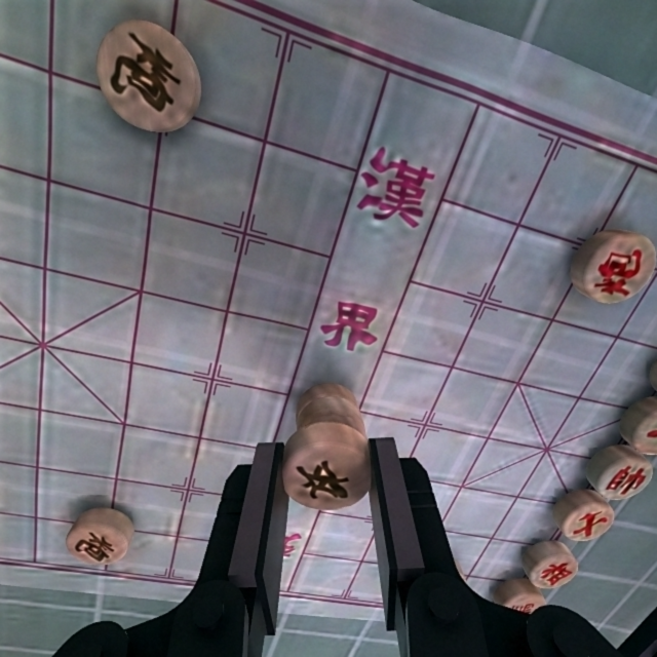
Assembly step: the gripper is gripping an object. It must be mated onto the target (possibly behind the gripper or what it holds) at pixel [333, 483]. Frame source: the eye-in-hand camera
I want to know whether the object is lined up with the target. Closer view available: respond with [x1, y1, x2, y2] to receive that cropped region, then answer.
[150, 310, 370, 530]
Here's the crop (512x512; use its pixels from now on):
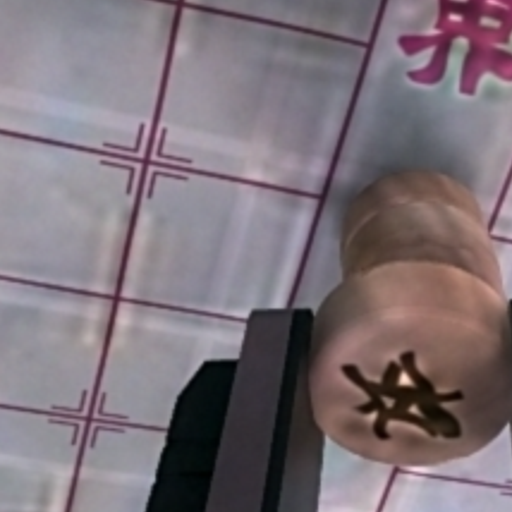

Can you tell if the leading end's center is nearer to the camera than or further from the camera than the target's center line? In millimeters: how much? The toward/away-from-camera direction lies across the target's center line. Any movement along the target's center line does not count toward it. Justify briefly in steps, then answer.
Leading end at (412, 333), target at (428, 403)
Gap along the axis ≈ 4.1 mm
Pushed straight on, it lands at (410, 310)
Its miss has a component of 93.9 px nearer to the camera
Scale that way ≈ 5.96 px/mm
Offset = 93.9 / 5.96 = 15.8 mm
Answer: Nearer, 15.8 mm

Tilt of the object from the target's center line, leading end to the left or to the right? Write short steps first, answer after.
Leading end at (412, 333)
10 mm back along its center line: (413, 398)
If it were straight, that would be at (418, 393)
The difference has a component of 6.1 px to the left
At about 8.85 px/mm, that's 6.1 / 8.85 = 0.7 mm
Its tail end leans asin(0.7 / 10) = 4° that way, so its leading end points to the right
Answer: Right

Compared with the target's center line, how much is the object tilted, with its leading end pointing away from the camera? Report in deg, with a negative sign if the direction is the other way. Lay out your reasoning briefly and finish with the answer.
Leading end at (412, 333)
10 mm back along its center line: (413, 398)
If it were straight, that would be at (418, 393)
The difference has a component of 4.5 px further from the camera
At about 6.72 px/mm, that's 4.5 / 6.72 = 0.7 mm
Its tail end leans asin(0.7 / 10) = 4° that way, so its leading end points nearer to the camera
Answer: -4

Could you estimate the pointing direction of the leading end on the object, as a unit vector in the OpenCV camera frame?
[-0.01, -0.47, 0.88]

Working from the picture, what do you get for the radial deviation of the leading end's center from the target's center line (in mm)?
15.8 mm
